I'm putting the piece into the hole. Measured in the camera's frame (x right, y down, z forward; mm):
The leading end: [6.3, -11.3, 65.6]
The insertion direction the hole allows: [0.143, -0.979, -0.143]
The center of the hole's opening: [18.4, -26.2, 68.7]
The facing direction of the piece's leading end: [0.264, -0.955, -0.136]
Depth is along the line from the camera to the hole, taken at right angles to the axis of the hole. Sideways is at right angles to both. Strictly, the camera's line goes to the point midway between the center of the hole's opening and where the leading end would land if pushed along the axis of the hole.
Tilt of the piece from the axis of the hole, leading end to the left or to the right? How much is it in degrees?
right, 7 degrees

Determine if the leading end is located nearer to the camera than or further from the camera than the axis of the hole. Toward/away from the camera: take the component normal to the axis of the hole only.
nearer

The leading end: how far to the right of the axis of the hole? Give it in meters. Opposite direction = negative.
-0.009

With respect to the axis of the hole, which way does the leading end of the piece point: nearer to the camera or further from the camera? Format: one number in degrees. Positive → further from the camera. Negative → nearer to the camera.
+1
